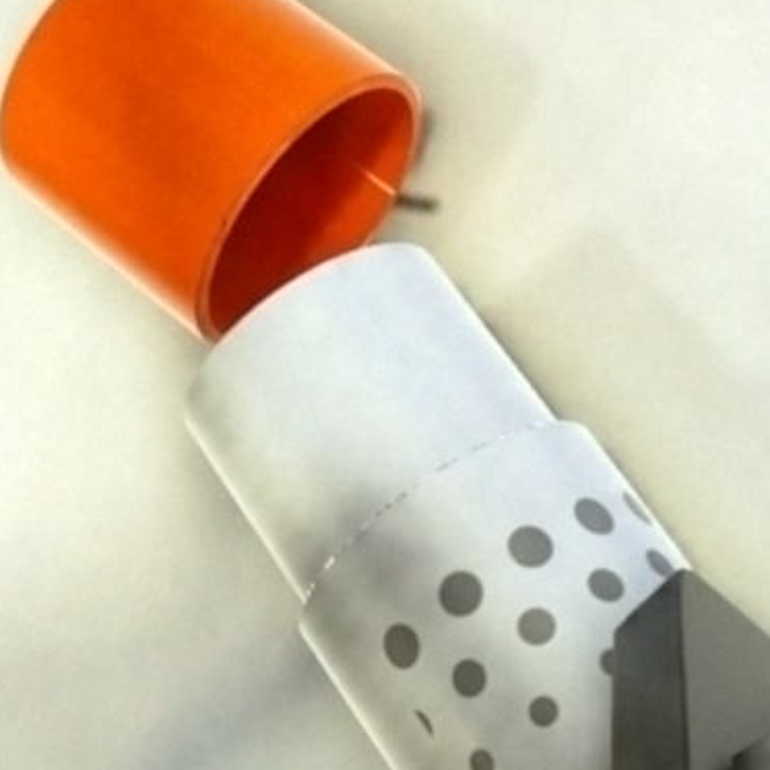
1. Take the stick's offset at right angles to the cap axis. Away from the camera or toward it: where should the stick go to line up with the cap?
Away from it
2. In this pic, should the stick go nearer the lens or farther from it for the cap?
Farther
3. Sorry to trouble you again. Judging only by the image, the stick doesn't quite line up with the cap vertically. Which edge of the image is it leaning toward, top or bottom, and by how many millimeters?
Bottom, 8.3 mm
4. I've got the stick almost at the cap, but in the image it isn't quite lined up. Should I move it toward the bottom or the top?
top
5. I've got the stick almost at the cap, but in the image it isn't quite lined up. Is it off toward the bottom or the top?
bottom
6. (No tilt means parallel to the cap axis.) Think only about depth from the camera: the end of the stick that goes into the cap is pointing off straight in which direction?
Away from the camera
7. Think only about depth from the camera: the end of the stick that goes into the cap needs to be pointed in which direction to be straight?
Toward the camera
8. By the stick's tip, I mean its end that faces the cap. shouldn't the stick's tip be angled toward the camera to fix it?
yes
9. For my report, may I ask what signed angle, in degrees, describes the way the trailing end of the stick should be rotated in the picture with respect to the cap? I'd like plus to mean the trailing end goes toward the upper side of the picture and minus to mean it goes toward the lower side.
+15.0°
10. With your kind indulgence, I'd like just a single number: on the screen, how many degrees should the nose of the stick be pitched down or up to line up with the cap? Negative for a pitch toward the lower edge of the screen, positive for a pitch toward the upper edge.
-15.0°
